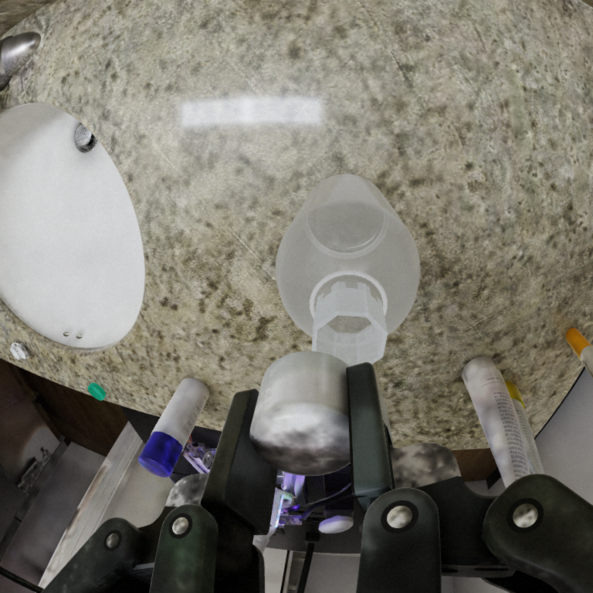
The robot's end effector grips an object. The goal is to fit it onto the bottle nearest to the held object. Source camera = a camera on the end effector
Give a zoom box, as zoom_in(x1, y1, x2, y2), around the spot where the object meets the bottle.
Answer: zoom_in(210, 260, 440, 490)
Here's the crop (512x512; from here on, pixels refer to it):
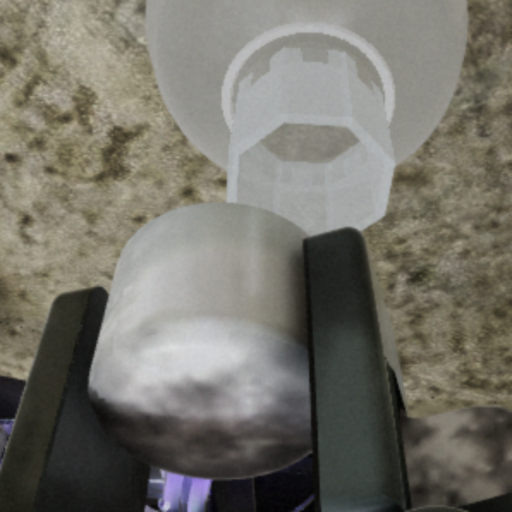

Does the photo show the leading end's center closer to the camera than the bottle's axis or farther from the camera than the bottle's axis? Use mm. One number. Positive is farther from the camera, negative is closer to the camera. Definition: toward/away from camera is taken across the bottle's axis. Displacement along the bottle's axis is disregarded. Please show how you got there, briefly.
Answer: Leading end at [222, 289], bottle at [309, 185]
Gap along the axis ≈ 8.6 mm
Pushed straight on, it lands at [228, 245]
Its miss has a component of 64.1 px farther from the camera
Scale that way ≈ 5.54 px/mm
Offset = 64.1 / 5.54 = 11.6 mm
Answer: 11.6

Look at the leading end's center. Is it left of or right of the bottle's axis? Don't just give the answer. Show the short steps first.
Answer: Leading end at [222, 289], bottle at [309, 185]
Gap along the axis ≈ 8.6 mm
Pushed straight on, it lands at [228, 245]
Its miss has a component of 77.2 px left
Scale that way ≈ 7.32 px/mm
Offset = 77.2 / 7.32 = 10.5 mm
Answer: Left

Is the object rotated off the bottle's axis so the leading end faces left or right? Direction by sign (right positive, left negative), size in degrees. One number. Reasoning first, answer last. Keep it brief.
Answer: Leading end at [222, 289]
20 mm back along its center line: [214, 407]
If it were straight, that would be at [204, 414]
The difference has a component of 10.1 px right
At about 8.97 px/mm, that's 10.1 / 8.97 = 1.1 mm
Its rear end leans asin(1.1 / 20) = 3° that way, so its leading end points left
Answer: -3

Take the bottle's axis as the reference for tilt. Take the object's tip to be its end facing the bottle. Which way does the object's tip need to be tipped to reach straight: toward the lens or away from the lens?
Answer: Toward the lens, by 4°.

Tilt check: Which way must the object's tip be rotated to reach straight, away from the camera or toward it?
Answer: The tip must be rotated 4° toward the camera.
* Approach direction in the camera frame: [0.13, -0.49, 0.86]
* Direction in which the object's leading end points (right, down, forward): [0.07, -0.43, 0.90]
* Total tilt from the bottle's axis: 5°
